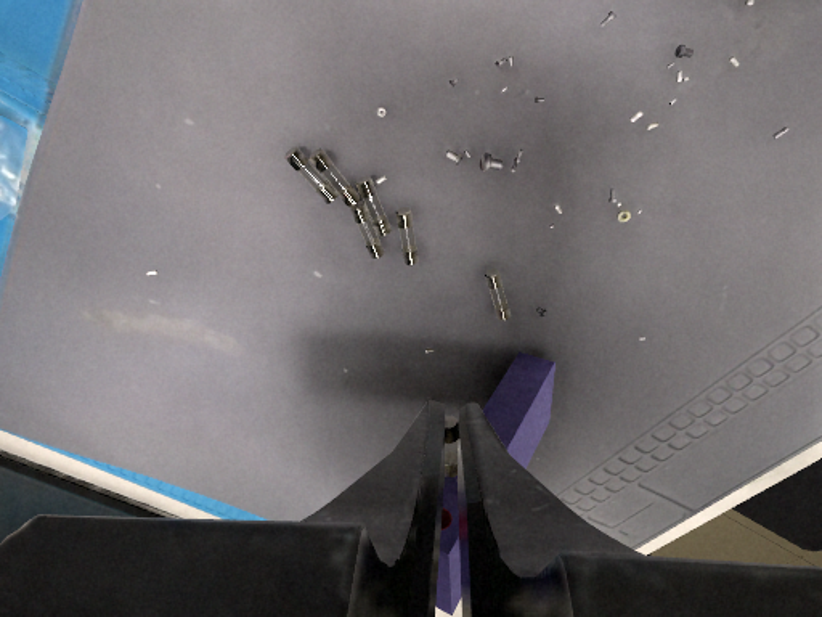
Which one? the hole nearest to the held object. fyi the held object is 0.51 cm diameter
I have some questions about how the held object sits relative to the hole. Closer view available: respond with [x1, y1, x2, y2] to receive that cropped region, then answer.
[390, 380, 560, 550]
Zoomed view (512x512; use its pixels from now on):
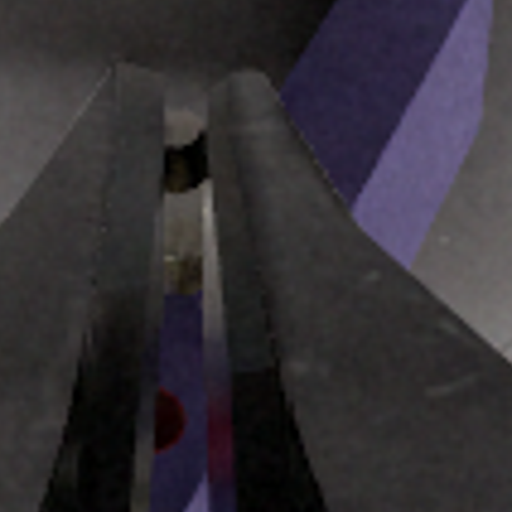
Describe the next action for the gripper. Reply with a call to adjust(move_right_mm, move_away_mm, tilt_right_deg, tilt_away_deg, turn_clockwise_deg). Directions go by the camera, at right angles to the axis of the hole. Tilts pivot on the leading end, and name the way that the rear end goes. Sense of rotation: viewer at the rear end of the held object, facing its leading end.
adjust(-3.9, -5.1, 0, 0, 0)
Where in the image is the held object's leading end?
(181, 276)
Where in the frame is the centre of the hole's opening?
(146, 419)
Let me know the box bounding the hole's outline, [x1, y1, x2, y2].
[111, 388, 182, 451]
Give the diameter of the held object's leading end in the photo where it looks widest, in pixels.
56
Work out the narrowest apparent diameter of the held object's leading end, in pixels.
45
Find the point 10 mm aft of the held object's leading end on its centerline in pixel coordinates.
(178, 203)
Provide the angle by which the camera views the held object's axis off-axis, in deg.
38
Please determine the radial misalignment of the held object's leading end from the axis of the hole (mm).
6.5
